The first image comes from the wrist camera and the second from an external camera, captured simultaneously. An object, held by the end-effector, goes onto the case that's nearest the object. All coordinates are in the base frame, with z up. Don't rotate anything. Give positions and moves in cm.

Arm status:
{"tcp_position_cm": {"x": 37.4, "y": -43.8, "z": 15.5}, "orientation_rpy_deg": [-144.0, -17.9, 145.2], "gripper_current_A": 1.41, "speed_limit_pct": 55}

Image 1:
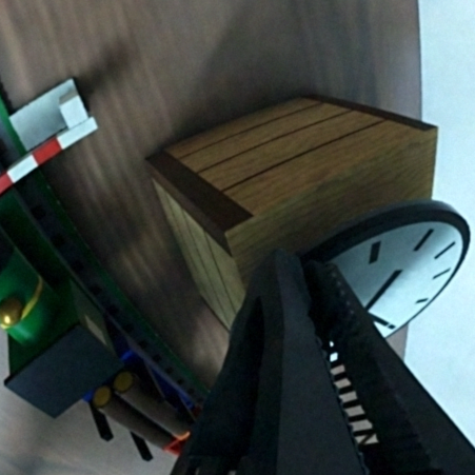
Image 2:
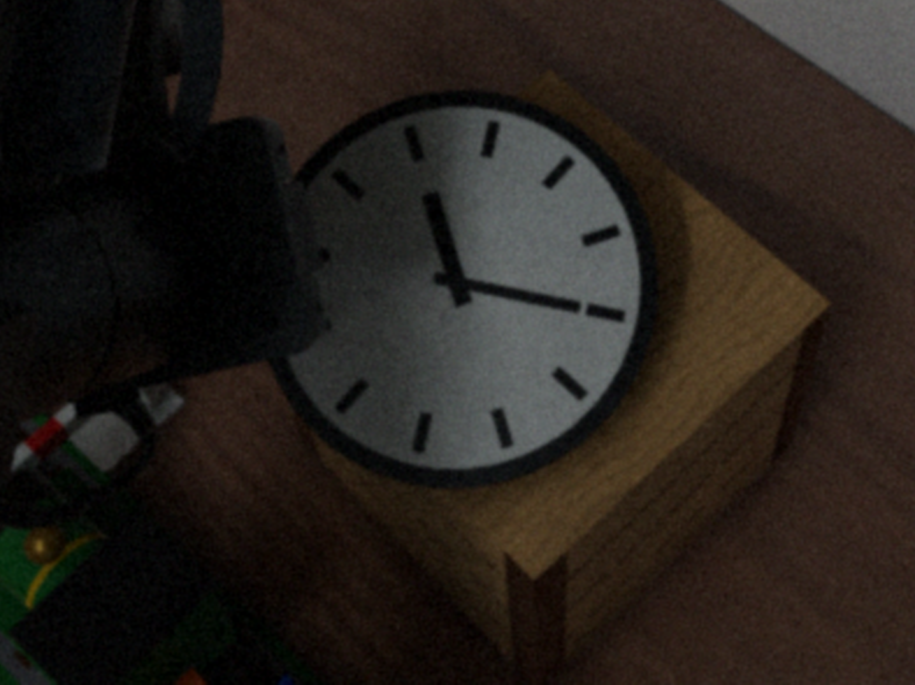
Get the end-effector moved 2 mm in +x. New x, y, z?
{"x": 37.6, "y": -43.8, "z": 15.5}

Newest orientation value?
[-144.0, -17.9, 145.2]
